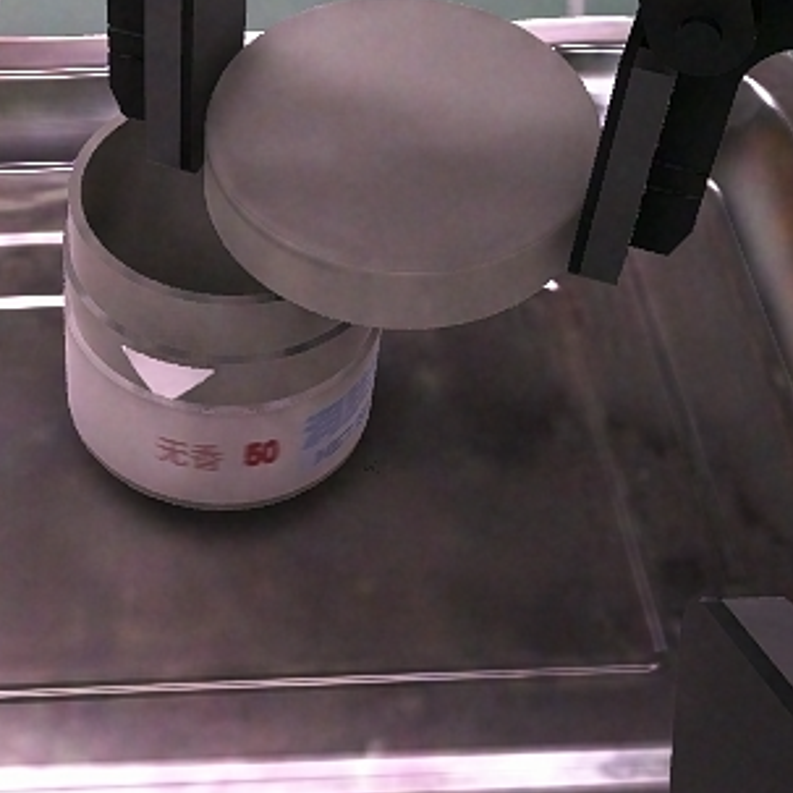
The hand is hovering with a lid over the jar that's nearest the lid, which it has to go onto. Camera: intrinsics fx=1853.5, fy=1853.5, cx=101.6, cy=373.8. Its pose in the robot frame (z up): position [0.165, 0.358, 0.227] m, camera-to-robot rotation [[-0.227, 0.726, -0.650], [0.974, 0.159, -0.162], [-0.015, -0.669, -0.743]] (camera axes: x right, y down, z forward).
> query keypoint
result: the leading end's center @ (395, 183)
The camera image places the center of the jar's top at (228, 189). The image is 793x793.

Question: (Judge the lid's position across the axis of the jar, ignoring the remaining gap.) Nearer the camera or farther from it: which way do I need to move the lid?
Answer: Farther from it.
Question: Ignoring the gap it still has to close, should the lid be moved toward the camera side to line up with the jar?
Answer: No
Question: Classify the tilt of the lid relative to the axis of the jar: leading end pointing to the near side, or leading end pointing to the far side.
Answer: far side
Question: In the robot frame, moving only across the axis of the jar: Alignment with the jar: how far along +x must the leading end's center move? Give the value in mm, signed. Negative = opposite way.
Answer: +1.2
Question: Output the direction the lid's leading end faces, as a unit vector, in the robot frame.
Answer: [-0.08, 0.01, -1.00]
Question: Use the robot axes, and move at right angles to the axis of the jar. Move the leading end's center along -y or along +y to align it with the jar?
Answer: -y
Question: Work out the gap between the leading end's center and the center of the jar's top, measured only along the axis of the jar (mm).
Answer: 4.7 mm
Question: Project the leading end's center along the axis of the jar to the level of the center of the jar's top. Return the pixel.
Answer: (392, 207)
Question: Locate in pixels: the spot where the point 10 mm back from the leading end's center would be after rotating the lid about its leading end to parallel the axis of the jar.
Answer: (403, 128)
